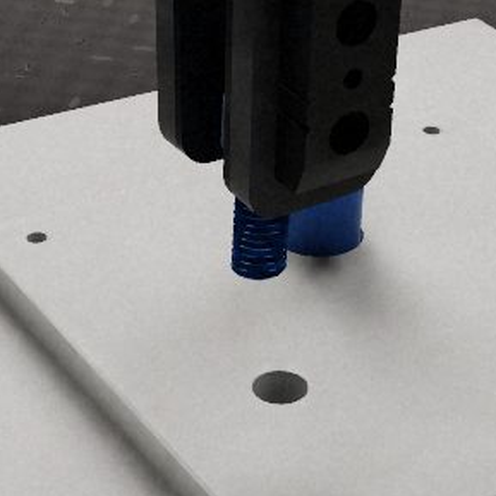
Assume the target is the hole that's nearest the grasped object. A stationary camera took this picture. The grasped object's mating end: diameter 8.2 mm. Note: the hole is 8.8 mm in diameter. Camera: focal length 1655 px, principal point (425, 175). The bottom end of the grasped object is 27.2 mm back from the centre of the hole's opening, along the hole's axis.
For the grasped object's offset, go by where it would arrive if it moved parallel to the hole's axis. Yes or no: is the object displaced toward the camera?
Yes
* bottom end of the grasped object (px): (258, 267)
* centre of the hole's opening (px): (280, 386)
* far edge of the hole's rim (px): (280, 370)
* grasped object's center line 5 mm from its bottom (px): (260, 238)
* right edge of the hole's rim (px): (307, 387)
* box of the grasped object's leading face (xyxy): [230, 253, 285, 282]
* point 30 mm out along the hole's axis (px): (287, 226)
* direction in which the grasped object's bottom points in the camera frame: [-0.10, 0.88, 0.47]
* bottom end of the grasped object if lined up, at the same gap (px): (286, 242)
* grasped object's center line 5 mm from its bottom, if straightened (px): (259, 238)
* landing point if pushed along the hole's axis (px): (253, 414)
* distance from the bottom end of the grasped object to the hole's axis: 8.7 mm
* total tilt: 1°
